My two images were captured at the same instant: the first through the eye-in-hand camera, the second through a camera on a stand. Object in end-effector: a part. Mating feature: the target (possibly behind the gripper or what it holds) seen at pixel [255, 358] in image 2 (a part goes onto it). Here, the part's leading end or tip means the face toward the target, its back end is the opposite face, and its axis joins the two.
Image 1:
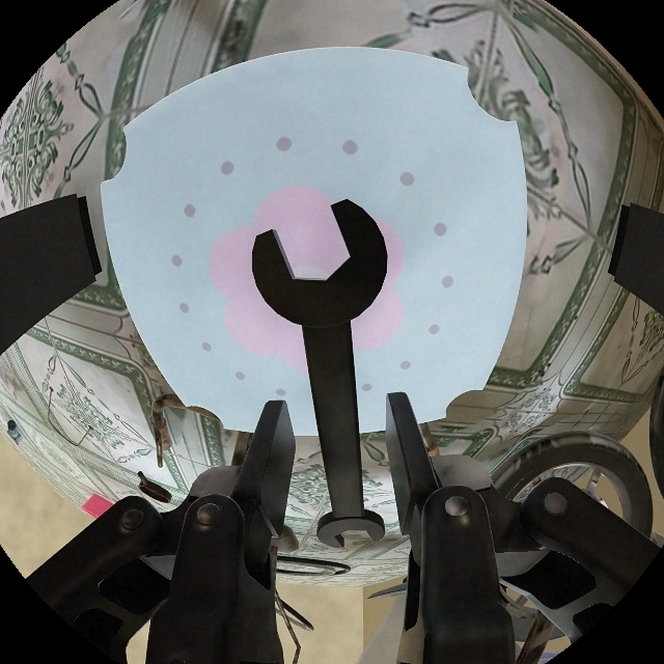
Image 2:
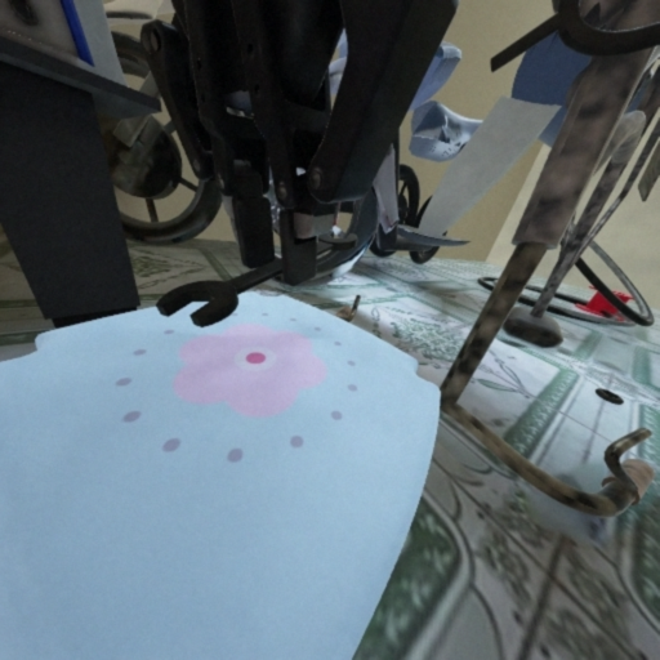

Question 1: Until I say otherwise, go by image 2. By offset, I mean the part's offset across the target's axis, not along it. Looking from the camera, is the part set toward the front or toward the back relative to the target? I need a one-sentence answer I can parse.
It is set toward the back.
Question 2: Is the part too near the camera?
No
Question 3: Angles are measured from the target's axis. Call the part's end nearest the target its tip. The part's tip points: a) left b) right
b
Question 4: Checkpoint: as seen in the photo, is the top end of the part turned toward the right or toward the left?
left
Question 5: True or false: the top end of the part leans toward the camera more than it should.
True
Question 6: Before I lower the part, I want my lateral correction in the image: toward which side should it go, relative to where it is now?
The left.
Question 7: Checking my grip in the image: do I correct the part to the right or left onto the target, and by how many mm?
Left, 14.0 mm
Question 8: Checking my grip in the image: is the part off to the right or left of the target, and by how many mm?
Right, 14.0 mm
